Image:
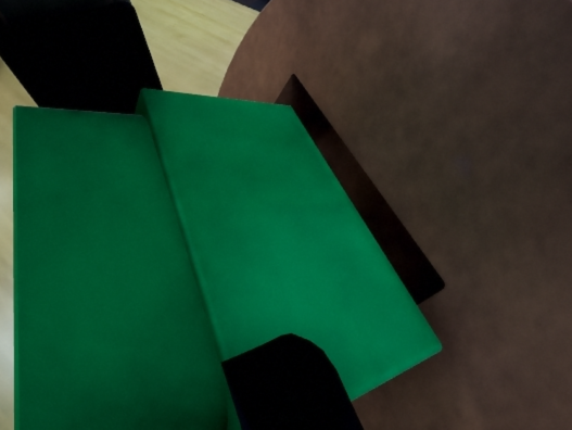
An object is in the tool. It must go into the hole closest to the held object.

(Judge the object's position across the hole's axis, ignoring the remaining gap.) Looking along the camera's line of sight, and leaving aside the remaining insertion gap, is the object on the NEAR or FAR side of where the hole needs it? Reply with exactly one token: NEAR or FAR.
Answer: NEAR
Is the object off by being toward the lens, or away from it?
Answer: Toward the lens, 4 mm.
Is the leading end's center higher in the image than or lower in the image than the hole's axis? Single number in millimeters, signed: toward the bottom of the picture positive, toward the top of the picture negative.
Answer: 9
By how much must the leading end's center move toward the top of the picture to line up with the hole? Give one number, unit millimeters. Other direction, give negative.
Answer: 9
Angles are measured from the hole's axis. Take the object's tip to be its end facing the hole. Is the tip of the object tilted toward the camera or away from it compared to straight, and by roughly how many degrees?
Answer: Toward the camera, 3°
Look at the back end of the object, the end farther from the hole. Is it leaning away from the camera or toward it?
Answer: Away
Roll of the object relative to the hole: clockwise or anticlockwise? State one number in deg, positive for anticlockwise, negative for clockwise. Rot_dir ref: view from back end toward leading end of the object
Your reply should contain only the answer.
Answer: 0
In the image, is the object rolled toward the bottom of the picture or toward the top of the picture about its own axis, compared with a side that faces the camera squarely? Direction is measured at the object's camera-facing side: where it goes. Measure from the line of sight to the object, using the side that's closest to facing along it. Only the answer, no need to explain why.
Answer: up
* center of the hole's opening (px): (315, 201)
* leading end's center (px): (314, 239)
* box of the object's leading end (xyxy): [244, 104, 445, 399]
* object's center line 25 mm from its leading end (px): (221, 254)
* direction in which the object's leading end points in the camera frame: [0.81, -0.01, 0.59]
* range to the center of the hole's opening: 9.5 cm
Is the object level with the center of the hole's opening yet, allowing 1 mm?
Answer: no
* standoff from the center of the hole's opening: 6 mm
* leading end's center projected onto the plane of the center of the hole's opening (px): (331, 236)
